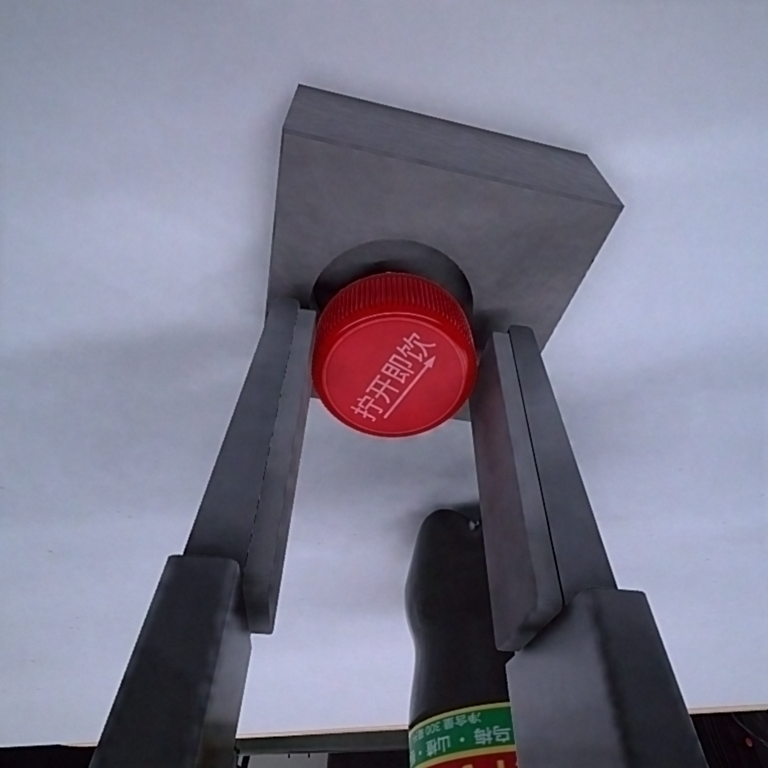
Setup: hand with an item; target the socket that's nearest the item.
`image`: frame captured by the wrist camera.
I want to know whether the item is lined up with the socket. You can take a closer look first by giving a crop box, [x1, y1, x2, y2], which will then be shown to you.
[250, 190, 590, 530]
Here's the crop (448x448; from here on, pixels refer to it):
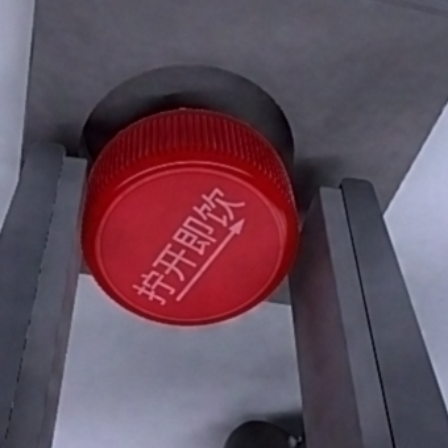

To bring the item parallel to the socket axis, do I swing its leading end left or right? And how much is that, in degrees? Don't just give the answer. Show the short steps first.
Leading end at (187, 201)
10 mm back along its center line: (189, 239)
If it were straight, that would be at (189, 248)
The difference has a component of 0.7 px right
At about 7.31 px/mm, that's 0.7 / 7.31 = 0.1 mm
Its rear end leans asin(0.1 / 10) = 1° that way, so its leading end points left
So: Right, 1°

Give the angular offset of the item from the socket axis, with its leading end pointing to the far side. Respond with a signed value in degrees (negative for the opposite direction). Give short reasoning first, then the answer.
Leading end at (187, 201)
10 mm back along its center line: (189, 239)
If it were straight, that would be at (189, 248)
The difference has a component of 7.8 px to the near side
At about 5.34 px/mm, that's 7.8 / 5.34 = 1.5 mm
Its rear end leans asin(1.5 / 10) = 9° that way, so its leading end points to the far side
So: +9

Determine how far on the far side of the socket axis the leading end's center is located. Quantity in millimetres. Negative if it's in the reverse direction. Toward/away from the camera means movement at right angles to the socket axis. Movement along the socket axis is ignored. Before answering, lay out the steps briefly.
Leading end at (187, 201), socket at (186, 161)
Gap along the axis ≈ 3.9 mm
Pushed straight in, it lands at (187, 185)
Its miss has a component of 23.4 px to the far side
Scale that way ≈ 5.35 px/mm
Offset = 23.4 / 5.35 = 4.4 mm
So: +4.4

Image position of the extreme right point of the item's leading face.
(288, 197)

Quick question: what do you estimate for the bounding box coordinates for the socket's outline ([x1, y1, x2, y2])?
[78, 64, 294, 240]

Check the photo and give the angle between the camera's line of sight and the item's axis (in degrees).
31°

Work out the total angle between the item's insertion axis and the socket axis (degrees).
8°
